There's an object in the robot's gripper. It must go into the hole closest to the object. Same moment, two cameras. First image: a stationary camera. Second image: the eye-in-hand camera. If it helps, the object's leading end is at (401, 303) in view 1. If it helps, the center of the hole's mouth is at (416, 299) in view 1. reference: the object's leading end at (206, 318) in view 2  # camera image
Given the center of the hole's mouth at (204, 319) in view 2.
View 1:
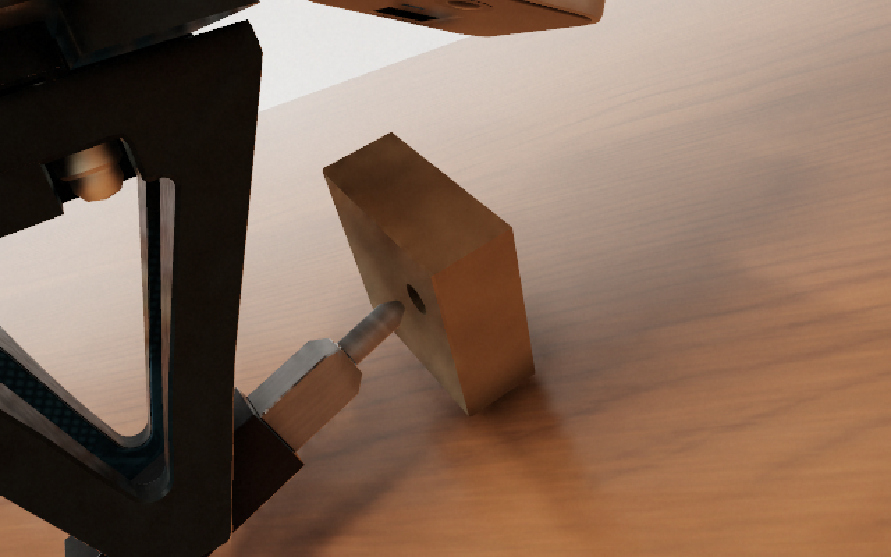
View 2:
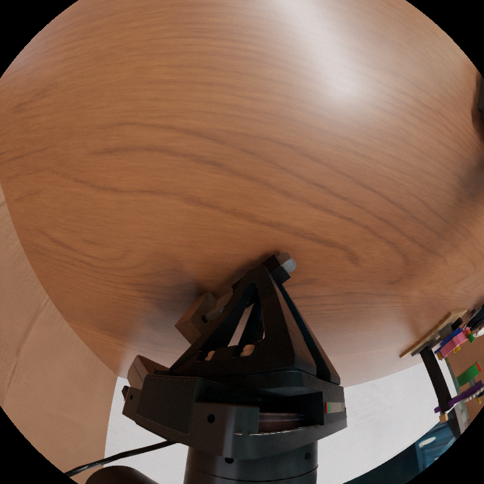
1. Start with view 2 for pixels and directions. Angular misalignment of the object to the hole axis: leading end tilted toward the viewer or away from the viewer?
Toward
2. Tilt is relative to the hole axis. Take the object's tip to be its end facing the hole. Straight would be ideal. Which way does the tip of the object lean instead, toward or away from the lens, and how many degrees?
Toward the lens, 7°
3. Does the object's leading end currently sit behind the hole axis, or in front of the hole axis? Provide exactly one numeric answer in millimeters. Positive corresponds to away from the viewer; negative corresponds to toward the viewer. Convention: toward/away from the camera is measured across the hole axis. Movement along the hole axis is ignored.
-1.5
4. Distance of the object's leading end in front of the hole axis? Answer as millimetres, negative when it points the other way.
1.5
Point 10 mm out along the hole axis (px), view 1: (371, 326)
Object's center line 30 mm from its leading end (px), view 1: (278, 417)
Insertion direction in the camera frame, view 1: [0.82, -0.50, 0.29]
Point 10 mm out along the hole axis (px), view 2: (213, 315)
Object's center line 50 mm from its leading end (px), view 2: (259, 282)
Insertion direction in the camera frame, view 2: [-0.80, 0.49, 0.34]
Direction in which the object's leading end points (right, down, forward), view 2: [-0.77, 0.61, 0.18]
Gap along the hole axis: 3.2 mm
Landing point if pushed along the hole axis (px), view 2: (203, 319)
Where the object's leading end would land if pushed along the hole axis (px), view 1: (415, 295)
